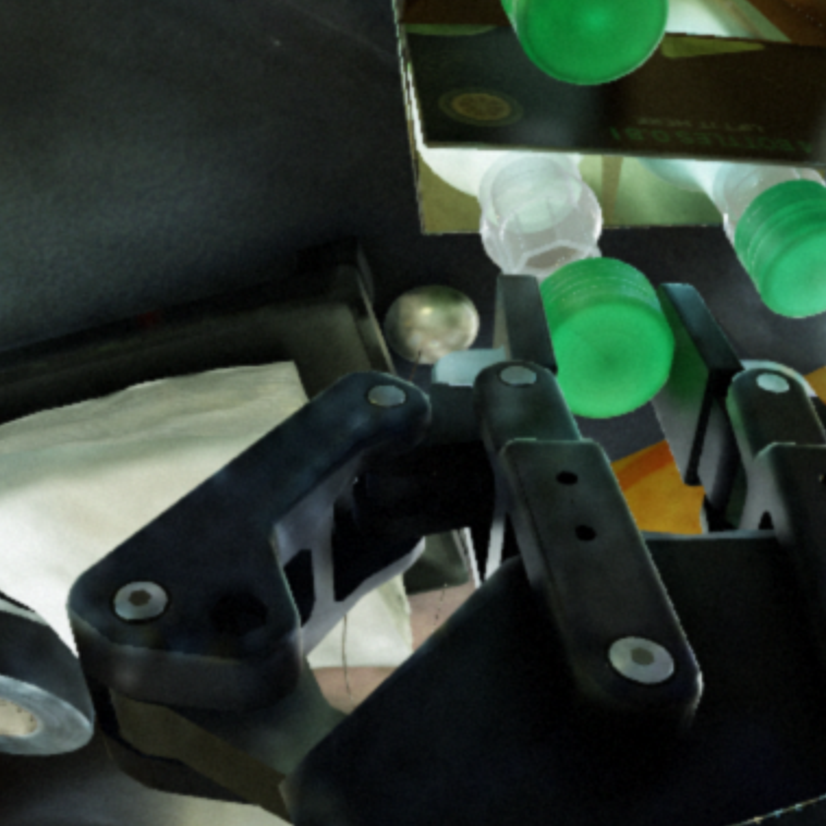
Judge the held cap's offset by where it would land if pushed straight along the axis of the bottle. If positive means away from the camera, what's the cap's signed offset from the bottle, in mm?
+5 mm

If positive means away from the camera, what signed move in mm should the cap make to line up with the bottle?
-5 mm

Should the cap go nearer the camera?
Yes

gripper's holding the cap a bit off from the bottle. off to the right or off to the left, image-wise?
to the right

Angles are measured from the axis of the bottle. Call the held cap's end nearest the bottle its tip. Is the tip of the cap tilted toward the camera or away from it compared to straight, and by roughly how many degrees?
Away from the camera, 16°

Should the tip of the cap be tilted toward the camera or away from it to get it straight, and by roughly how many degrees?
Toward the camera, 16°

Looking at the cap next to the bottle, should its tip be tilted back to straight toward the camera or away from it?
Its tip should be tilted back toward the camera.
